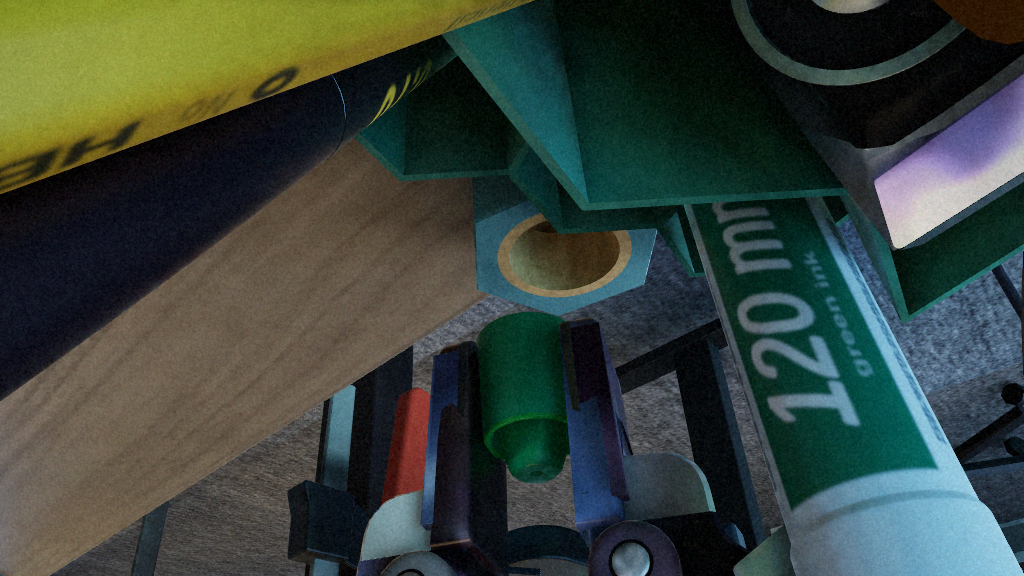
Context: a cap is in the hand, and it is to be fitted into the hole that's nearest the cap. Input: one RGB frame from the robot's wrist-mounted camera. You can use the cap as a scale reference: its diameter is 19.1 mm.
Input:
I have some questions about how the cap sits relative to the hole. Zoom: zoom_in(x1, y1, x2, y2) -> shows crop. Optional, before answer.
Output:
zoom_in(330, 90, 750, 510)
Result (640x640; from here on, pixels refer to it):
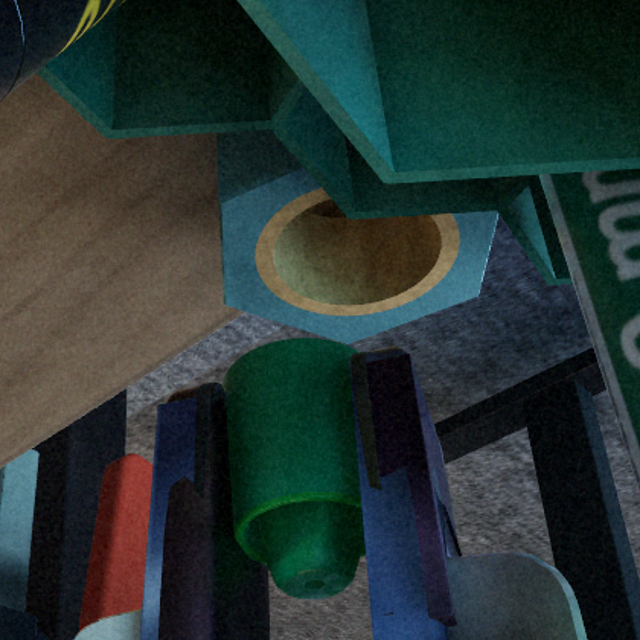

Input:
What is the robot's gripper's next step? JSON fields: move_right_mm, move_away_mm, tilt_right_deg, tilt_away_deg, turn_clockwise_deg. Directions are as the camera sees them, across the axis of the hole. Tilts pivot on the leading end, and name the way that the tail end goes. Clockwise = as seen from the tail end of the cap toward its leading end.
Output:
{"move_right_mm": 8.9, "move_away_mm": -7.9, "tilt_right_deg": 0, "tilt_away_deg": 1, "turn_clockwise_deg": 0}
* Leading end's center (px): (299, 383)
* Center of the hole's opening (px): (357, 252)
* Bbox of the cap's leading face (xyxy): [222, 336, 376, 425]
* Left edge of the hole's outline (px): (273, 261)
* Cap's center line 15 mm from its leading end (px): (307, 489)
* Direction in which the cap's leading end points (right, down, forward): [-0.05, -0.77, 0.64]
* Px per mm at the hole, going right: 7.9

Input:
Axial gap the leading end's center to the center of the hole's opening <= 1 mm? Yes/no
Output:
No
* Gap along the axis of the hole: 13.6 mm
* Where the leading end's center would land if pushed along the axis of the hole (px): (292, 298)
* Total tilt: 1 deg
